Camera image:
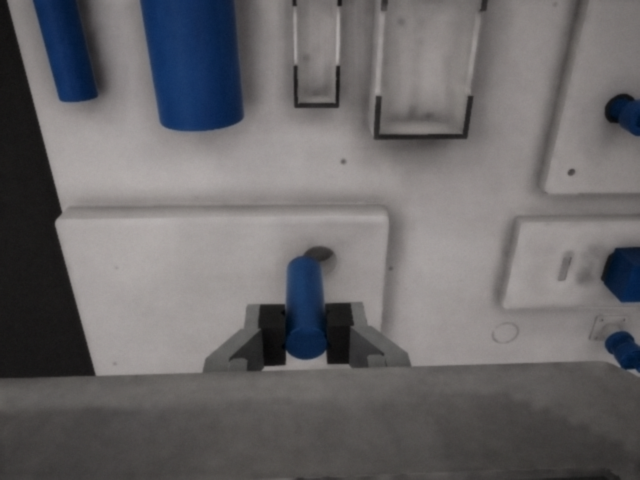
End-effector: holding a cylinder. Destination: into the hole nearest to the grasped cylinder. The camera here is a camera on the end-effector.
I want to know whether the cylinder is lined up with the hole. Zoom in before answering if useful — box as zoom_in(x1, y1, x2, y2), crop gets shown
zoom_in(220, 200, 390, 370)
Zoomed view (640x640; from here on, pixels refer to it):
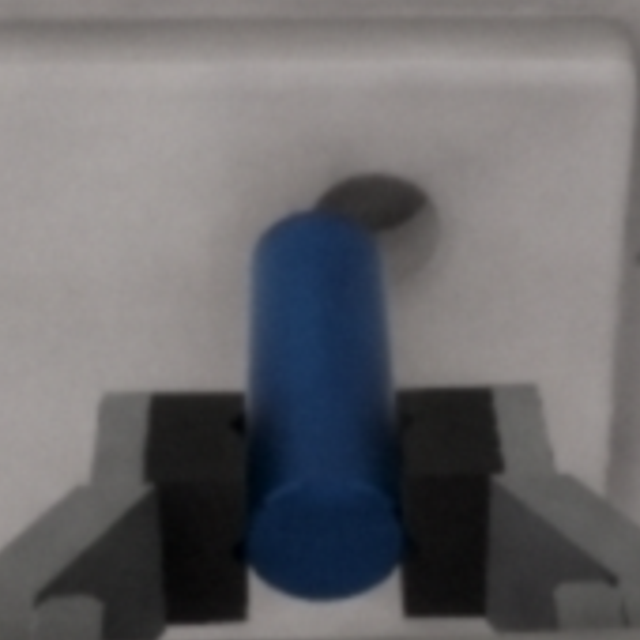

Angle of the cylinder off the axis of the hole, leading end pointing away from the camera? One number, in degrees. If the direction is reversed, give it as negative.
-1

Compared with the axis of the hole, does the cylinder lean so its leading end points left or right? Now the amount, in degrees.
0 deg

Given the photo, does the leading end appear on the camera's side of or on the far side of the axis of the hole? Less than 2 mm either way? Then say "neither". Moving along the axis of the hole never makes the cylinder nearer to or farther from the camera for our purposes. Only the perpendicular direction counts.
camera's side

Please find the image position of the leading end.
(317, 264)

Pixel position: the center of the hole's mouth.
(373, 232)

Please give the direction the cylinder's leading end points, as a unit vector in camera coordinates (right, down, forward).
[-0.05, -0.50, 0.86]

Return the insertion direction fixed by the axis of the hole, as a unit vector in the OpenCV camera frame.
[-0.04, -0.49, 0.87]

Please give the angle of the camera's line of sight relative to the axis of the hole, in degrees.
32 deg

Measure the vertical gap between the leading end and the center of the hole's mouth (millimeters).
12.8 mm

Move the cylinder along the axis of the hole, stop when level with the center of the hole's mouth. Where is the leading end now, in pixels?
(315, 209)
